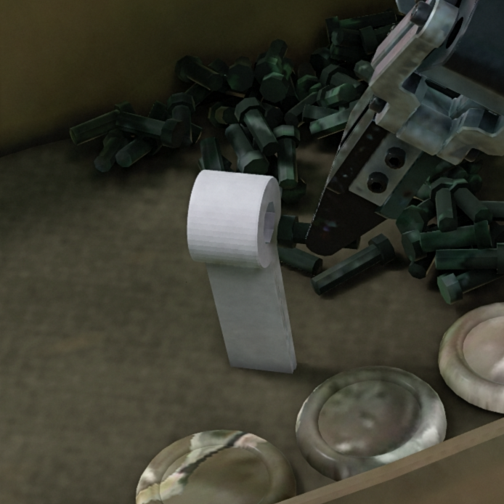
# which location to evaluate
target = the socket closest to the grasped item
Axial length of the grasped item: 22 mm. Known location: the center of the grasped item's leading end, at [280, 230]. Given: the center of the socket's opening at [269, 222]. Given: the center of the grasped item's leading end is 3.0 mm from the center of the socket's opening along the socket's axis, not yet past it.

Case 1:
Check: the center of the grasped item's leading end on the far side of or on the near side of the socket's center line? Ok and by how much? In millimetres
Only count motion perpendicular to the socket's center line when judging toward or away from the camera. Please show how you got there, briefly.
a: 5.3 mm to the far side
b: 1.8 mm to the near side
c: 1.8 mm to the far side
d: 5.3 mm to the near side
Leading end at [280, 230], socket at [269, 222]
Gap along the axis ≈ 3.0 mm
Pushed straight in, it lands at [270, 229]
Its miss has a component of 1.6 px to the far side
Scale that way ≈ 0.89 px/mm
Offset = 1.6 / 0.89 = 1.8 mm
=> c

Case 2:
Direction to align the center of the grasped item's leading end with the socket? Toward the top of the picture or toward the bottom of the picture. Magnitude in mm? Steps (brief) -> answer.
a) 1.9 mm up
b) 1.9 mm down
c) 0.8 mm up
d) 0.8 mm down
Leading end at [280, 230], socket at [269, 222]
Gap along the axis ≈ 3.0 mm
Pushed straight in, it lands at [270, 229]
Its miss has a component of 7.1 px toward the bottom of the picture
Scale that way ≈ 3.71 px/mm
Offset = 7.1 / 3.71 = 1.9 mm
=> a

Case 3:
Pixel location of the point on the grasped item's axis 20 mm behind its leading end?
[353, 238]

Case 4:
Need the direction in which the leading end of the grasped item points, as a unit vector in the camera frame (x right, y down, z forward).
[-0.97, -0.10, 0.22]

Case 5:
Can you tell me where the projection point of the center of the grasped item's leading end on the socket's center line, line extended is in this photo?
[280, 223]

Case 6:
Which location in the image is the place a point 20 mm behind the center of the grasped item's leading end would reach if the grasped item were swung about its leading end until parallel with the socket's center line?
[353, 238]
